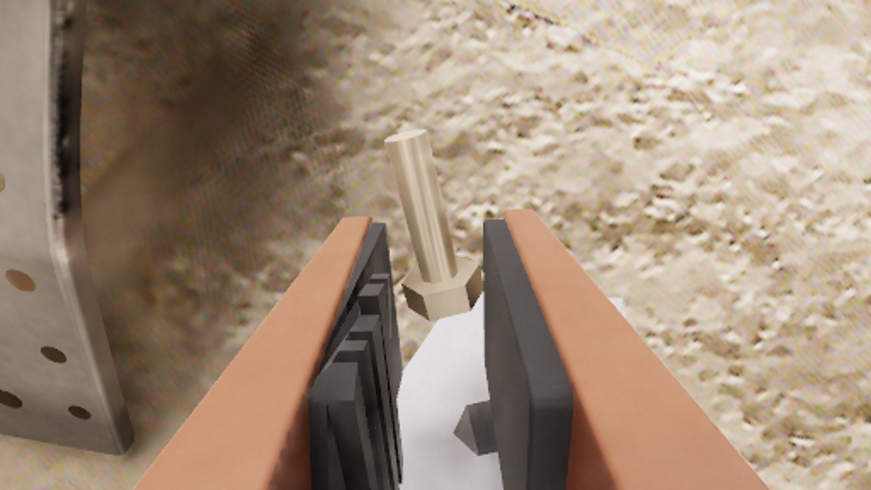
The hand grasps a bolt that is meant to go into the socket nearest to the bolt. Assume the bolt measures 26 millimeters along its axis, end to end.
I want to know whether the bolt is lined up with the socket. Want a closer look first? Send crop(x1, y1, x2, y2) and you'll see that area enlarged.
crop(210, 0, 700, 490)
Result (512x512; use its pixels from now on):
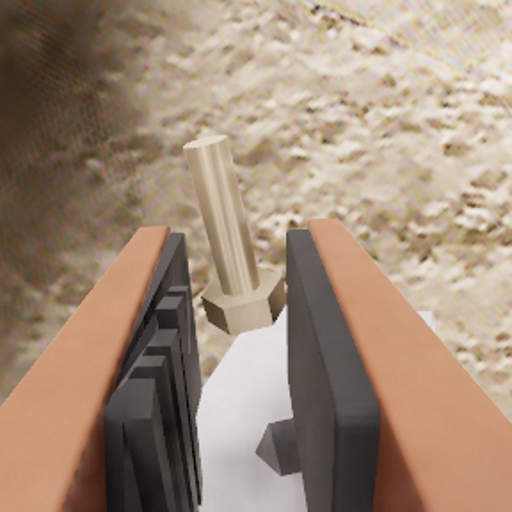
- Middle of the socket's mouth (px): (293, 443)
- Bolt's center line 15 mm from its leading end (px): (224, 220)
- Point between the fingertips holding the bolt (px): (242, 309)
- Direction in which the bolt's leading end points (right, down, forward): [0.22, 0.89, 0.40]
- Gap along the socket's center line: 32 mm
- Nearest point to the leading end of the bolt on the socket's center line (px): (260, 297)
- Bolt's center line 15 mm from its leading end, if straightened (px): (225, 220)
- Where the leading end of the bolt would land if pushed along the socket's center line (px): (283, 460)

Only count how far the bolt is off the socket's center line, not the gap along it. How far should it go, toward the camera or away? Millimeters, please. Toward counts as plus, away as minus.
-3 mm

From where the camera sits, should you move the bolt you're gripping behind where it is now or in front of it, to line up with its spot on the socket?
Behind
